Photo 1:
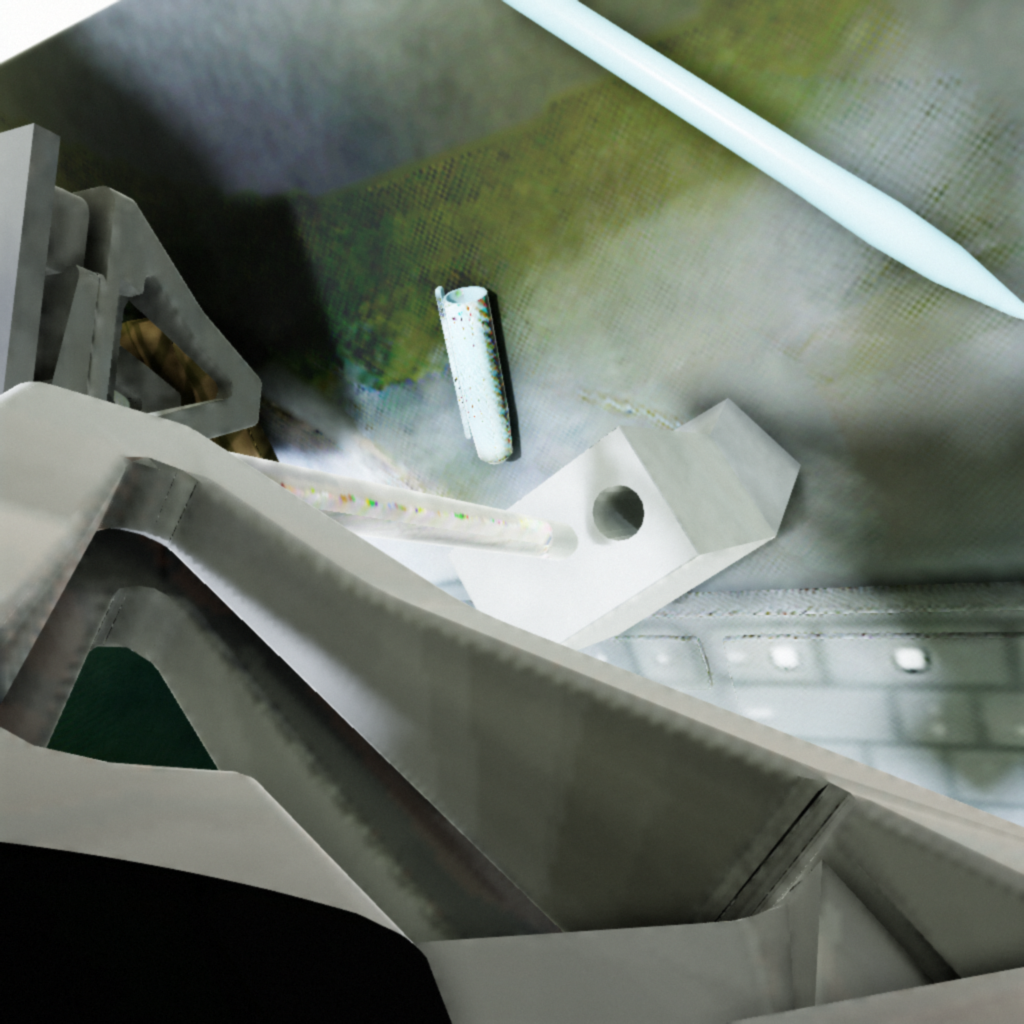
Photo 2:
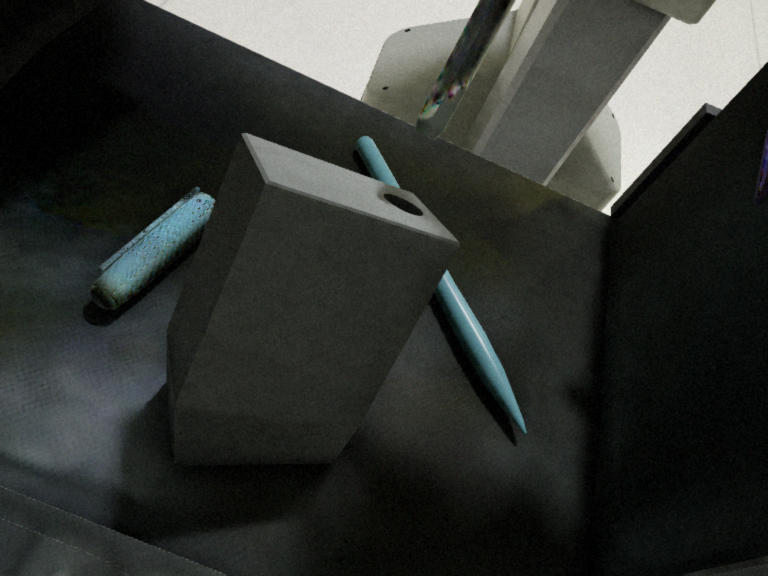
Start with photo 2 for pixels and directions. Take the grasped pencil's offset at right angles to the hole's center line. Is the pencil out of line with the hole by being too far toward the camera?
Yes
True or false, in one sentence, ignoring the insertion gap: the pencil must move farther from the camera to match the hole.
True, it must move farther from the camera.
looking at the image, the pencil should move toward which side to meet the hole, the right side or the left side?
the right side
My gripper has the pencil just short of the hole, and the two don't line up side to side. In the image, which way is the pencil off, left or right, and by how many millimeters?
Left, 2.8 mm
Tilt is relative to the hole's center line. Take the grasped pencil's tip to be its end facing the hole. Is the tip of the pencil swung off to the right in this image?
No.
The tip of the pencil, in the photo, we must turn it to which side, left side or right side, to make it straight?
right
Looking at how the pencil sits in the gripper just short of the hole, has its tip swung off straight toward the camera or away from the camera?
Its tip has swung 8° toward the camera.
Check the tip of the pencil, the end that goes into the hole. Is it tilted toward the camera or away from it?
Toward the camera
